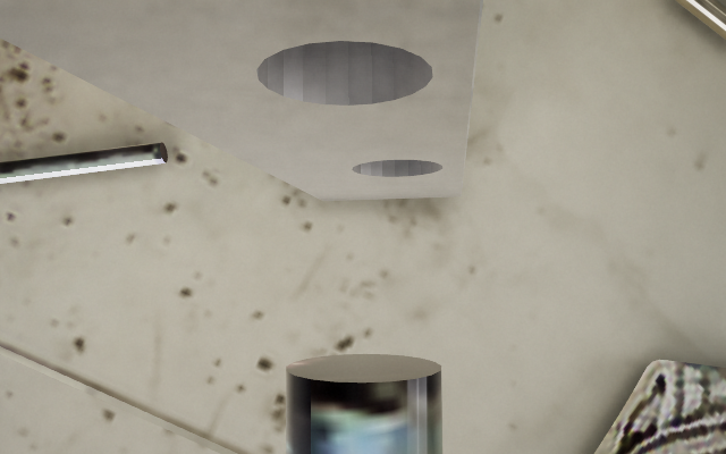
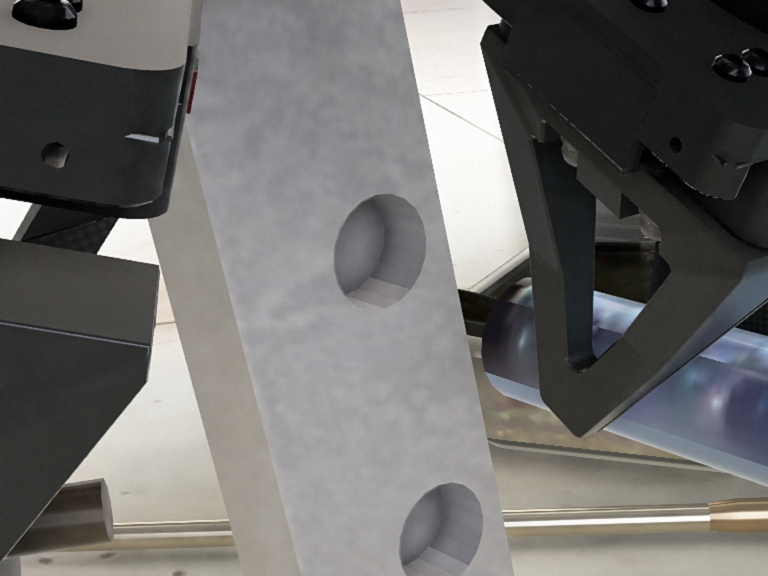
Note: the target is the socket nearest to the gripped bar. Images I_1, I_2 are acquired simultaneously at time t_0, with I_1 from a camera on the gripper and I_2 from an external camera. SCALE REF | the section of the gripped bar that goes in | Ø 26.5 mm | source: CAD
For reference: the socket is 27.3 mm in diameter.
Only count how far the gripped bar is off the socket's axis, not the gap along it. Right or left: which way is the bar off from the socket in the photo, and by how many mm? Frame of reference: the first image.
Right, 2.6 mm
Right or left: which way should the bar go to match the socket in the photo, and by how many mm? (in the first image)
Left, 2.6 mm
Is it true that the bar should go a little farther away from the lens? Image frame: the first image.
No
